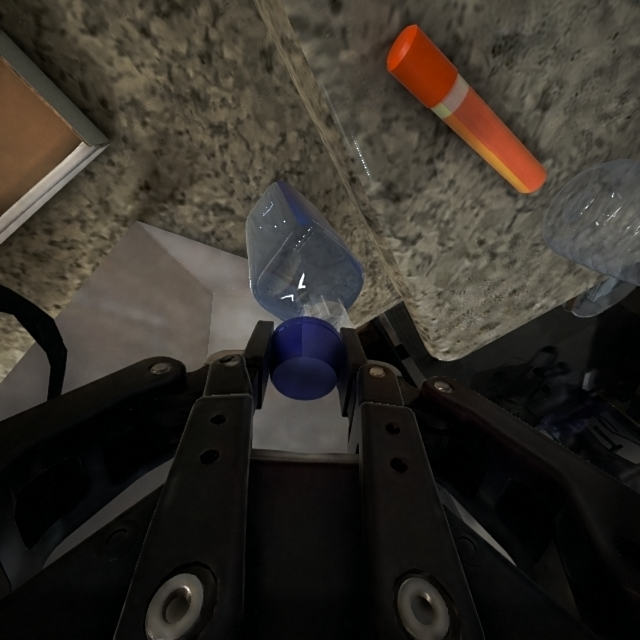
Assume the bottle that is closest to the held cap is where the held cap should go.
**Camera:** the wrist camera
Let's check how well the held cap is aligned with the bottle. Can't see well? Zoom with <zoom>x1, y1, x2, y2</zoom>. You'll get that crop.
<zoom>200, 270, 420, 490</zoom>
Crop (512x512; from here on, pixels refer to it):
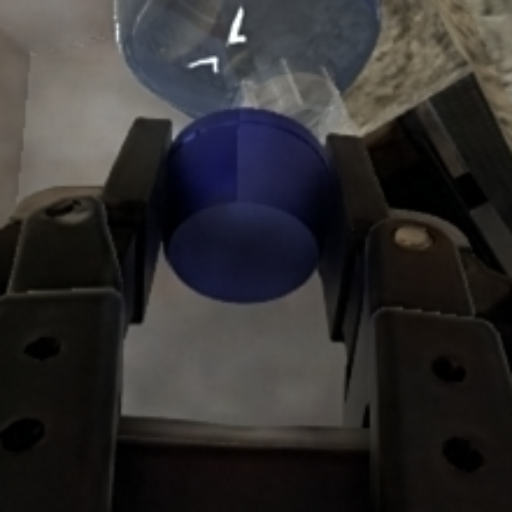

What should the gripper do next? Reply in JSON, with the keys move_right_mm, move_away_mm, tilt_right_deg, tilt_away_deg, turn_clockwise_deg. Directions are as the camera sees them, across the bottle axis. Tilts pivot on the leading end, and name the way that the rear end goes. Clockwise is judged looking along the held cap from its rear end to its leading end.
{"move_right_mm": 12.0, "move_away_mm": 8.6, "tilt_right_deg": 11, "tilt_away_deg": 5, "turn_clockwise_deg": 0}

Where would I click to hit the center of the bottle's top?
[303, 151]

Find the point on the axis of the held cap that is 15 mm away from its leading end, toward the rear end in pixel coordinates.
[244, 228]

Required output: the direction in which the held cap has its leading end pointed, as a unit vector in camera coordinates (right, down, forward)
[-0.01, -0.60, 0.80]

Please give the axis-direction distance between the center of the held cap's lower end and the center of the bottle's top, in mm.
9.0

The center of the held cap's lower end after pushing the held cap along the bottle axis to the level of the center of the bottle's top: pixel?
[239, 141]
